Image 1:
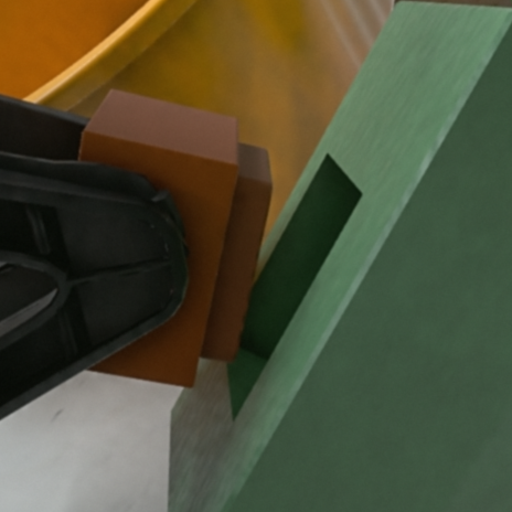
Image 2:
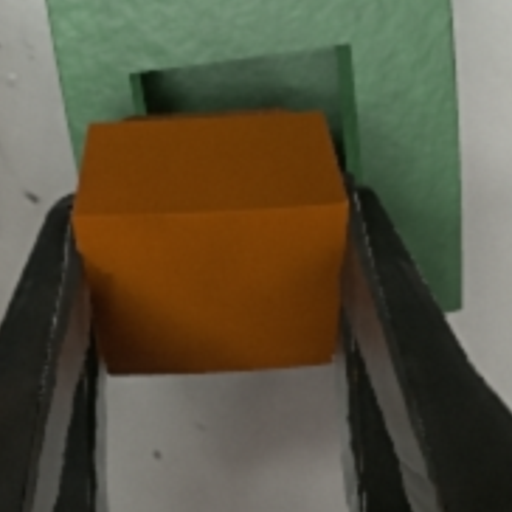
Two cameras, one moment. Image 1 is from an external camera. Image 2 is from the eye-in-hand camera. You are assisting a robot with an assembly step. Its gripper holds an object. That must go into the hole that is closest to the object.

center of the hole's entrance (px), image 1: [284, 276]
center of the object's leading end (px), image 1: [251, 252]
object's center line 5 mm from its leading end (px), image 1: [217, 245]
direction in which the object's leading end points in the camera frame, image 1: [0.96, 0.18, 0.23]
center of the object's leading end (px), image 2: [209, 182]
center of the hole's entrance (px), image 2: [253, 162]
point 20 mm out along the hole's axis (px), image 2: [265, 218]
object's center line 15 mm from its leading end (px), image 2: [213, 252]
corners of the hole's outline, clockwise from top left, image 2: [128, 73], [350, 42], [366, 238], [162, 268]
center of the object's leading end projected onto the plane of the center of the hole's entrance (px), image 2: [208, 171]
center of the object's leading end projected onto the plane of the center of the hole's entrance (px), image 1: [278, 266]
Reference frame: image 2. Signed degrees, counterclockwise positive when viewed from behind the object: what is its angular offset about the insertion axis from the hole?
-5
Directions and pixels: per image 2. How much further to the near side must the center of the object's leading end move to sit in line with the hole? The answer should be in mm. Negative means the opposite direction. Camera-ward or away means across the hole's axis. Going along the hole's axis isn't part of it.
1
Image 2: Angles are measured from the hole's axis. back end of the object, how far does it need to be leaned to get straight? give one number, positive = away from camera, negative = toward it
-16°
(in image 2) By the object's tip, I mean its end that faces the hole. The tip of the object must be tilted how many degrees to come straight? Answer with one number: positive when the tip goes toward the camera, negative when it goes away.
-16°
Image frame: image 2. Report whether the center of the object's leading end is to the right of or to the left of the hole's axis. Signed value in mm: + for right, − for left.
-7
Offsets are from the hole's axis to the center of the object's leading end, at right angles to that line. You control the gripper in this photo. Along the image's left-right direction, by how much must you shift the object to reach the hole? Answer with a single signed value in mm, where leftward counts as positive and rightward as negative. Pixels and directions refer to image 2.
-7 mm
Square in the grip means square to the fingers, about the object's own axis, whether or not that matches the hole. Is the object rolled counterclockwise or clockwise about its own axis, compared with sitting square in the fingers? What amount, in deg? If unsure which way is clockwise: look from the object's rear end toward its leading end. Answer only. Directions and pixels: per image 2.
0°
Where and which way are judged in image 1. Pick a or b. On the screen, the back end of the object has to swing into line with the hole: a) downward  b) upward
b
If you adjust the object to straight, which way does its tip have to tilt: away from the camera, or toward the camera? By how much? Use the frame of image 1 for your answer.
Away from the camera, 5 degrees
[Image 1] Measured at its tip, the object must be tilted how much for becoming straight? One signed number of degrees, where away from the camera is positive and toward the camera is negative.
+5°
